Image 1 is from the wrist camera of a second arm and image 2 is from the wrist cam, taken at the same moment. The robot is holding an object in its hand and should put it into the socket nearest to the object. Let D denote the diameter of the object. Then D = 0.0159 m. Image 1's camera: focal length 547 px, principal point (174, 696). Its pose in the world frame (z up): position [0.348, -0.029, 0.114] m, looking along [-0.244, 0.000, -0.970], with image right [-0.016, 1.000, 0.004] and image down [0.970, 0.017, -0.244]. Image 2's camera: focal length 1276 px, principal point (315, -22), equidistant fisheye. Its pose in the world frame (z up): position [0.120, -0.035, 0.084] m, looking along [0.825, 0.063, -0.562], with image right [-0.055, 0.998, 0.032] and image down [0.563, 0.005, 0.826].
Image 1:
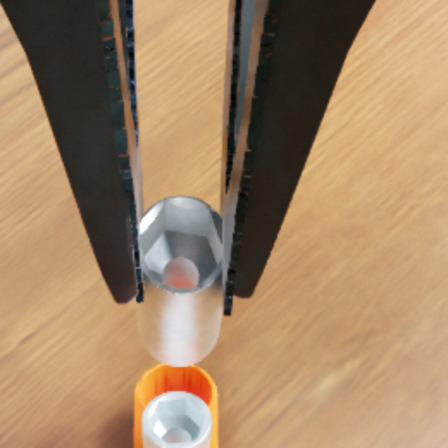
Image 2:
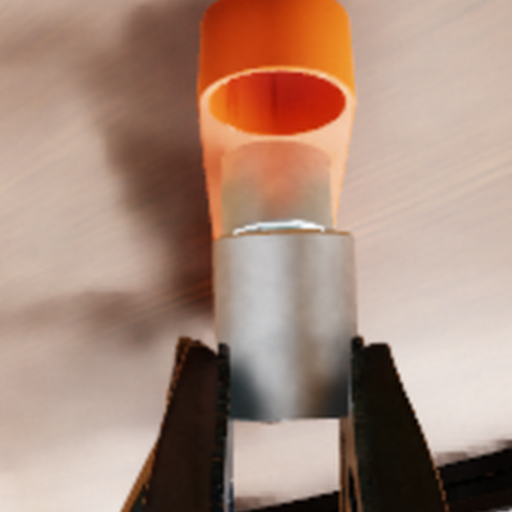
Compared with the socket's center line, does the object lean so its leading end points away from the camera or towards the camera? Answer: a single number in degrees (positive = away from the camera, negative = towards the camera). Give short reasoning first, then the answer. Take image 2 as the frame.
If it were straight, the object would be seen about 67° from end-on
It's seen about 84° from end-on
Its rear end leans 84 - 67 = 17° away from the camera, so its leading end points towards the camera
Answer: -17
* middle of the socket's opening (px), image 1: (175, 392)
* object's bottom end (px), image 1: (178, 326)
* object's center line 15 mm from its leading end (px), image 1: (181, 270)
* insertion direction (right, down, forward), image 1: [0.00, 0.24, 0.97]
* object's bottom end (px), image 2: (283, 236)
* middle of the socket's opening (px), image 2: (276, 104)
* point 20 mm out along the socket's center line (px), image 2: (280, 262)
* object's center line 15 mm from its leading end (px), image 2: (288, 369)
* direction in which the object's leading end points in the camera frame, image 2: [-0.04, -0.95, 0.30]
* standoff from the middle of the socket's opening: 16.7 mm
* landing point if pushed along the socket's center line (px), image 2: (281, 106)
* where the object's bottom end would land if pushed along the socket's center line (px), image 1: (177, 393)
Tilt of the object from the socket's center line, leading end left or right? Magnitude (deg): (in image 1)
left, 1°
